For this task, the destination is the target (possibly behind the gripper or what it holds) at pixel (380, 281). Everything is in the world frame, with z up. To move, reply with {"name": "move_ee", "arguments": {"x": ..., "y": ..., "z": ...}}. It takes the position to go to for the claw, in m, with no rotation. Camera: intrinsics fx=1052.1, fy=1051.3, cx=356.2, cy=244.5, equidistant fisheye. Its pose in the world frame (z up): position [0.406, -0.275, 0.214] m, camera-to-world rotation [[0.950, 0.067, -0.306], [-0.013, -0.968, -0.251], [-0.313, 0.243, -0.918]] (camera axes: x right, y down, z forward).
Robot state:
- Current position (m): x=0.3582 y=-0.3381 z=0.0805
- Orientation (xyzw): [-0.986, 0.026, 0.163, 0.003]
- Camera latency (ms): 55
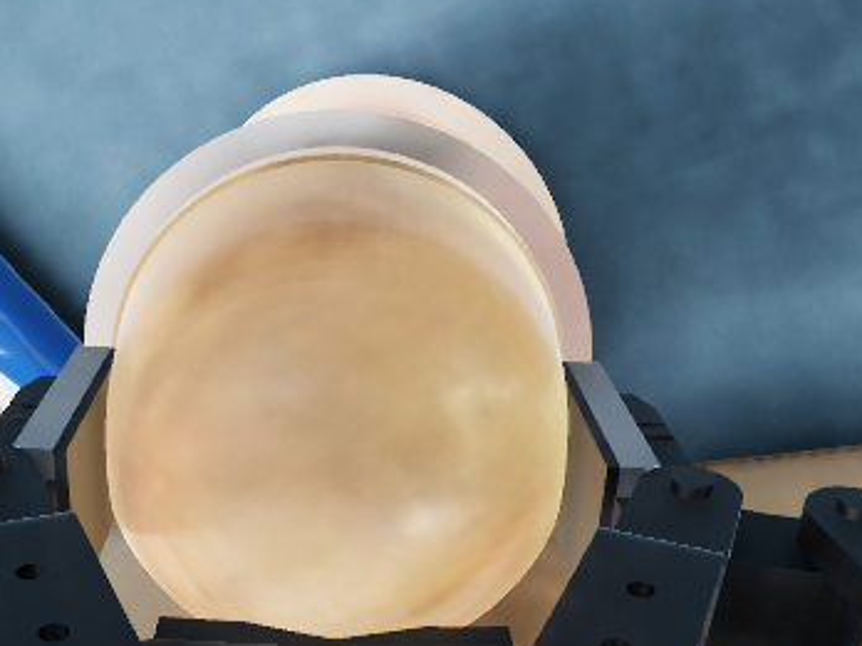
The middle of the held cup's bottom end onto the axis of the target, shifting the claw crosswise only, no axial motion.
{"name": "move_ee", "arguments": {"x": 0.3475, "y": -0.3376, "z": 0.0805}}

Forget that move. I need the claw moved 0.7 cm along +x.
{"name": "move_ee", "arguments": {"x": 0.3652, "y": -0.3381, "z": 0.0805}}
